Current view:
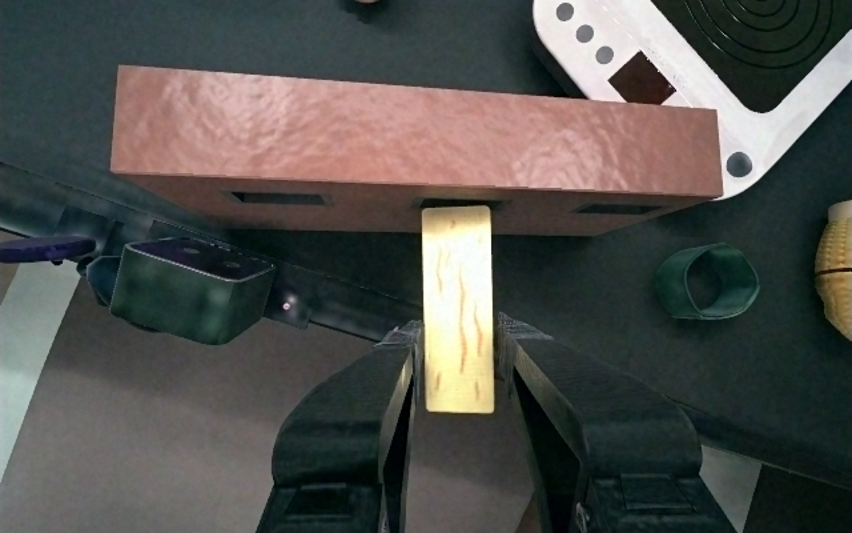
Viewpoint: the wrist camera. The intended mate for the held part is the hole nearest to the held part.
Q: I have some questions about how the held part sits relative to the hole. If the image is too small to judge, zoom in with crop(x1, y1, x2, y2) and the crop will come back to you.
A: crop(280, 130, 650, 500)
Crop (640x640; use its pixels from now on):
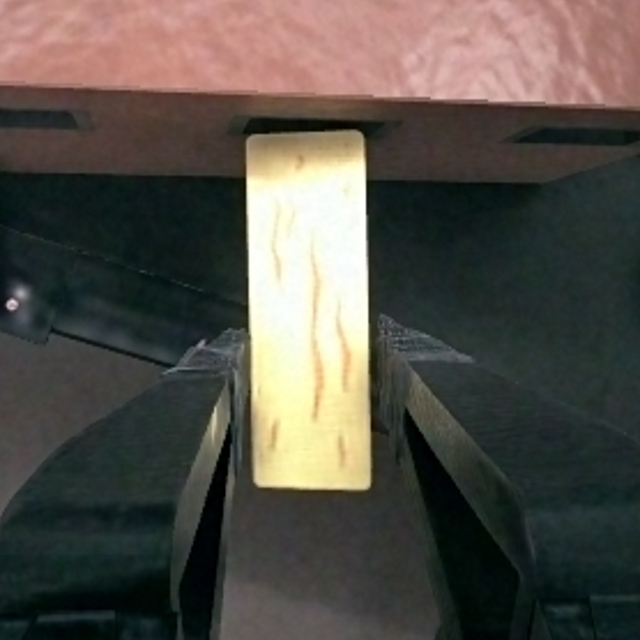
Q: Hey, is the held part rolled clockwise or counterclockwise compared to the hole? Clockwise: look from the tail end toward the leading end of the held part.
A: Counterclockwise
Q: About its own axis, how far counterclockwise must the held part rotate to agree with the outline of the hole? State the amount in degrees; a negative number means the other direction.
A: -16.1
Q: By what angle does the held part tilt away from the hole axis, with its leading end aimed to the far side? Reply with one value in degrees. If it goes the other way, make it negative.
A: -5.3
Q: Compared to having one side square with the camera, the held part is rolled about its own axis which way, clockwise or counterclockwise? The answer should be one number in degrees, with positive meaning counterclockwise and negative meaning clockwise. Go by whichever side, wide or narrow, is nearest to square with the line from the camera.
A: 3.4
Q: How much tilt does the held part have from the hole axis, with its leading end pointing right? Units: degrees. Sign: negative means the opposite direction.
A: -0.5
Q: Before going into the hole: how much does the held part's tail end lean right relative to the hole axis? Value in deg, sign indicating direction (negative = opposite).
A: 0.5
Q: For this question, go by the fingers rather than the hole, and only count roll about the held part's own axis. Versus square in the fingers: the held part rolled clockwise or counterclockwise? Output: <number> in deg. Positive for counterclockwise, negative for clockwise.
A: 6.1
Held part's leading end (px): (305, 135)
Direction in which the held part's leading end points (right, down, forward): [-0.02, -1.00, 0.01]
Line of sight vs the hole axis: 75.4°
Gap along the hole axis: 1.3 mm
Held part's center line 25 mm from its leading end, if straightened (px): (306, 249)
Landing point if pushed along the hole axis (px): (305, 128)
